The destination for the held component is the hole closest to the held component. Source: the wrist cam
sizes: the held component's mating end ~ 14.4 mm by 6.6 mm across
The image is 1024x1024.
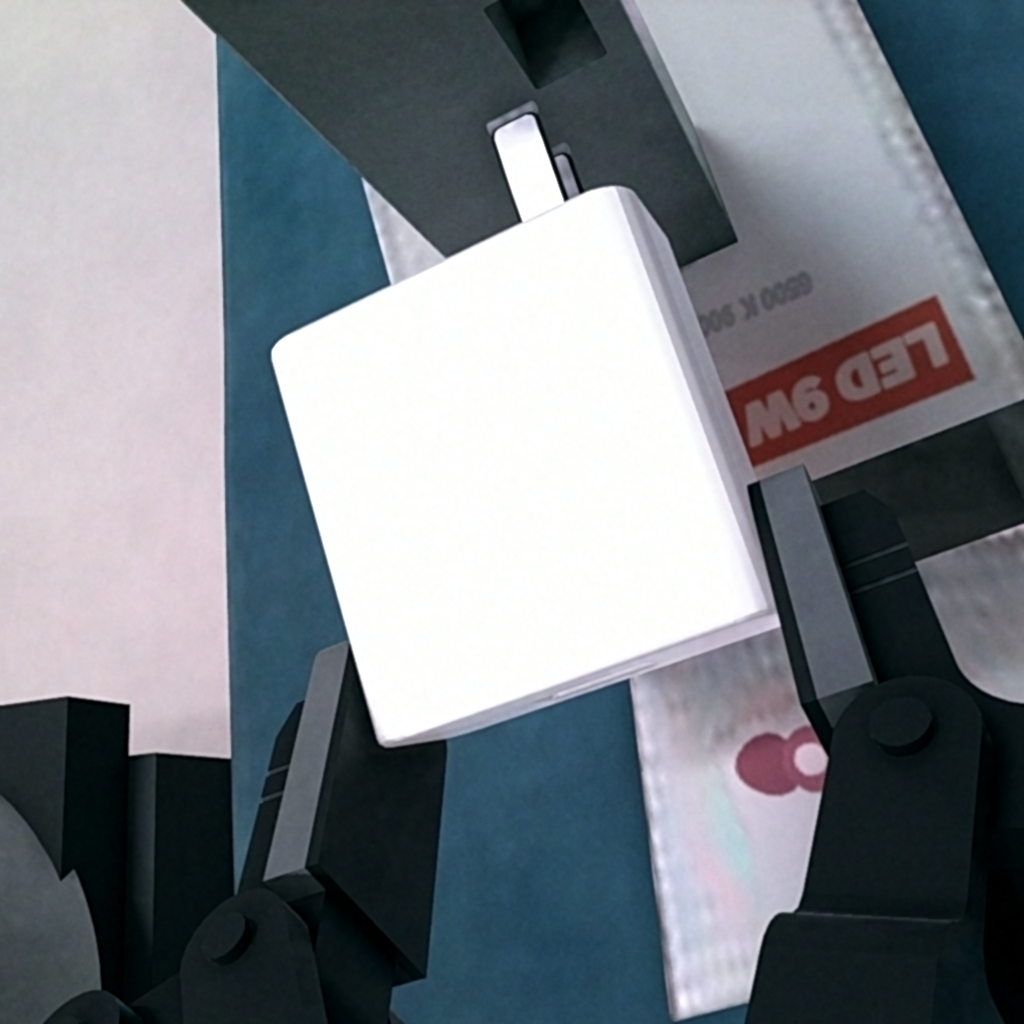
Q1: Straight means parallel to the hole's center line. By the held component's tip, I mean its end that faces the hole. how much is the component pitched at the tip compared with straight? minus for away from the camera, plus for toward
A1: +7.1°

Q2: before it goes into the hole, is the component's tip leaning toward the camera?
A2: yes

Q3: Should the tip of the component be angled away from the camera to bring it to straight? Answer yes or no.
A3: yes

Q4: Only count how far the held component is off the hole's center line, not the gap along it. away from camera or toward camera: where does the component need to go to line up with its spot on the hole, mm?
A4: toward camera, 1.6 mm

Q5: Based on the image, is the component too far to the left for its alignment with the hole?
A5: Yes

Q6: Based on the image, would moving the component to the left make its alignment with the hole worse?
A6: Yes
